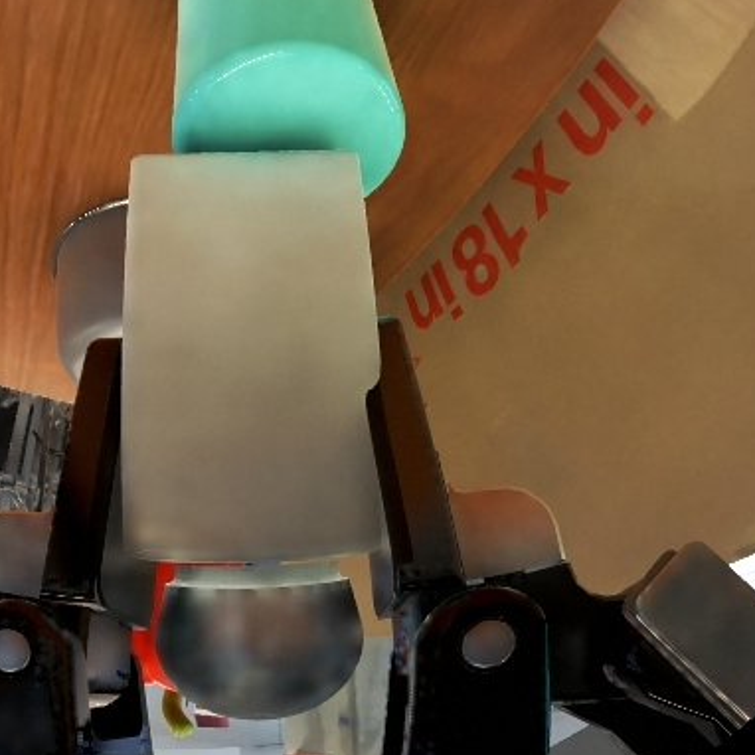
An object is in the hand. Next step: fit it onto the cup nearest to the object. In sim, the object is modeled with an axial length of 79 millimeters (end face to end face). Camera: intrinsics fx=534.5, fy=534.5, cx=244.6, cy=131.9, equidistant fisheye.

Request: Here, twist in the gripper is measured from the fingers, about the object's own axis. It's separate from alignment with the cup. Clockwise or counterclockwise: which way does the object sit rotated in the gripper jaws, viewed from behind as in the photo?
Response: Clockwise

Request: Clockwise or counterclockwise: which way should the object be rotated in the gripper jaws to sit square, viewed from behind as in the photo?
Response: Counterclockwise

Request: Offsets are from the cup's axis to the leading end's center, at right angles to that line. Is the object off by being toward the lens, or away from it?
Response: Away from the lens, 13 mm.

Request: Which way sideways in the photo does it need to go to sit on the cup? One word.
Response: right

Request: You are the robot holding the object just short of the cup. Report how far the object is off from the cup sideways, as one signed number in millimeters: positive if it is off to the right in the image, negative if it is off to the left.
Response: -8 mm

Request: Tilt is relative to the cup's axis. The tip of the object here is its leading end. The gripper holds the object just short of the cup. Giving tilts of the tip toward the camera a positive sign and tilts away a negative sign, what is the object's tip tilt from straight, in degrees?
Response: +4°

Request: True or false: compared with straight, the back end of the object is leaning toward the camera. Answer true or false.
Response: false
